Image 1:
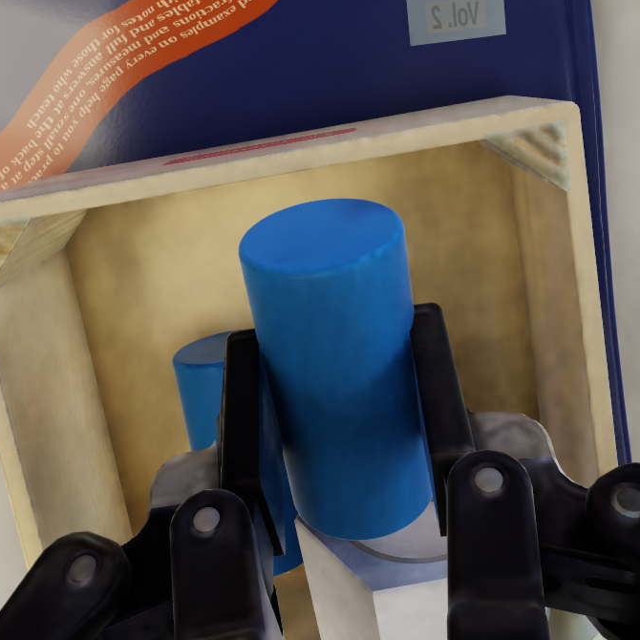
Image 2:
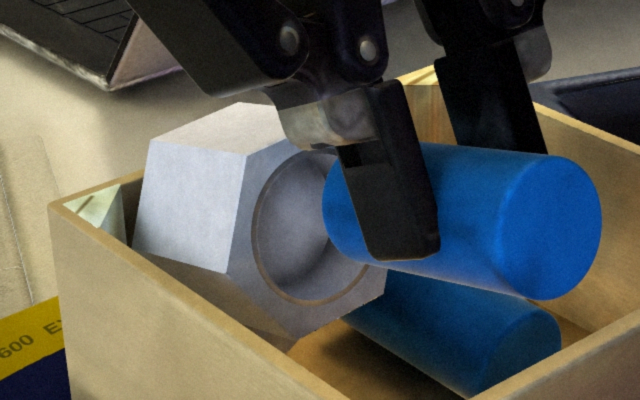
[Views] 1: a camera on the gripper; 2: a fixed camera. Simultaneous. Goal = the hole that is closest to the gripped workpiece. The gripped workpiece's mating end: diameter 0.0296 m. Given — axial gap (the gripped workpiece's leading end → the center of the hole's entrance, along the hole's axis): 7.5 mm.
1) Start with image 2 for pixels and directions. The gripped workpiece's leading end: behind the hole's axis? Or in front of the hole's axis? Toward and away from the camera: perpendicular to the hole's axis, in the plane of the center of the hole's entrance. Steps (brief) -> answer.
Image 2: leading end at [370, 200], hole at [317, 227]
Image 1: leading end at [363, 489], hole at [418, 496]
Let g be the gap along the axis, d the offset away from image 2's camera, and s the offset downward in image 2
s ≈ -8.6 mm
In image 2 it looks 10.8 mm out along the axis: 0.6 g + 0.8 d + 0.02 s = 10.8
In image 1 it looks -11.0 mm across the axis (right is positive): -0.9 d + 0.43 s = -11.0
Solving: g = 7.5 mm, d = 8.1 mm
Answer: behind
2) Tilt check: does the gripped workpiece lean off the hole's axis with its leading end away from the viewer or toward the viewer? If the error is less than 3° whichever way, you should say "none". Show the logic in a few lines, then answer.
If it were straight, the gripped workpiece would be seen about 38° from end-on
It's seen about 38° from end-on
Its rear end leans 38 - 38 = 0°
Answer: none
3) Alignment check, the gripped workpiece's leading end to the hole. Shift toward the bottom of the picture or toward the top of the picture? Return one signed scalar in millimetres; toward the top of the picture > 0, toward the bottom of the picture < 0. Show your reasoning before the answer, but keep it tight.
Leading end at [370, 200], hole at [317, 227]
Gap along the axis ≈ 7.5 mm
Pushed straight in, it lands at [351, 196]
Its miss has a component of 36.6 px toward the top of the picture
Scale that way ≈ 4.26 px/mm
Offset = 36.6 / 4.26 = 8.6 mm
Answer: -8.6
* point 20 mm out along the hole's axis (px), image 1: [407, 421]
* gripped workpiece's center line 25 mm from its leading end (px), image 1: [346, 392]
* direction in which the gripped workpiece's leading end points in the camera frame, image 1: [0.17, 0.88, 0.45]
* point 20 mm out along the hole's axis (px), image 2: [370, 238]
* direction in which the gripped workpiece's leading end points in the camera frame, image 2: [-0.58, -0.10, 0.81]
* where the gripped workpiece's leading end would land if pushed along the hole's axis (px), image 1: [368, 516]
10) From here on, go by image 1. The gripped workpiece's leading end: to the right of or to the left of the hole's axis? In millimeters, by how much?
11.1 mm left
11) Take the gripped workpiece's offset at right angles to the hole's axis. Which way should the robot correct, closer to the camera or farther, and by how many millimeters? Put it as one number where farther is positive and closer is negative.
+3.9 mm
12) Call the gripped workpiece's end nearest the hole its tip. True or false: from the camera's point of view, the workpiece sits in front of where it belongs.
True
